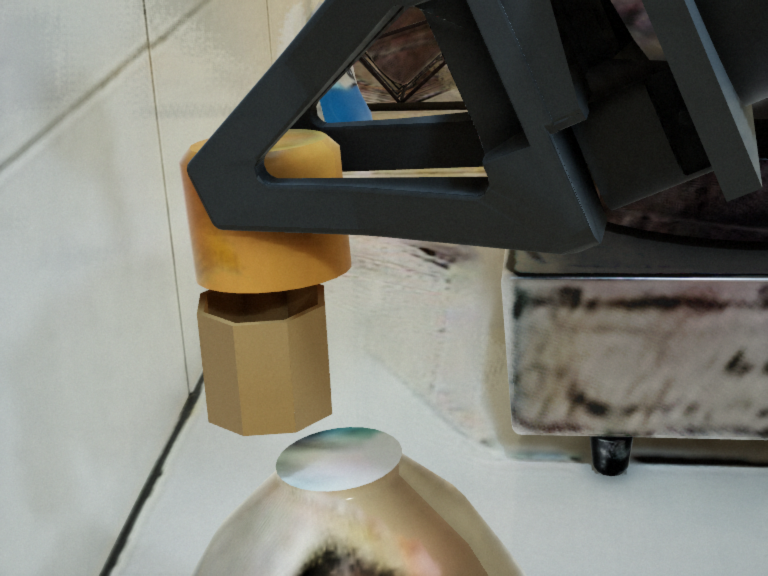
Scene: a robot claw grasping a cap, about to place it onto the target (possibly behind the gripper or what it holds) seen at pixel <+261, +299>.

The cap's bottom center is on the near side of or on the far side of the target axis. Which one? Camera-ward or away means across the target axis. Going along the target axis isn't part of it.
far side
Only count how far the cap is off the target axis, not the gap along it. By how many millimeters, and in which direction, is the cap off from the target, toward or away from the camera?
7 mm away from the camera
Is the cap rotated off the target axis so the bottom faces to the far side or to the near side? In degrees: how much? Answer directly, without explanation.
near side, 6°
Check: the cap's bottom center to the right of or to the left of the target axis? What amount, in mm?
right, 3 mm
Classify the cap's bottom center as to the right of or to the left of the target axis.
right
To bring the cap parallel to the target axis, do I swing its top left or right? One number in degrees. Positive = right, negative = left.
1
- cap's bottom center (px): [273, 270]
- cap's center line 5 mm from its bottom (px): [271, 248]
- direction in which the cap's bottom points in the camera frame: [0.07, 0.96, 0.28]
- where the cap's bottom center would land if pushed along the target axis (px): [275, 285]
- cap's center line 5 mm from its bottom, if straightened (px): [272, 249]
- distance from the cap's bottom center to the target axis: 8 mm
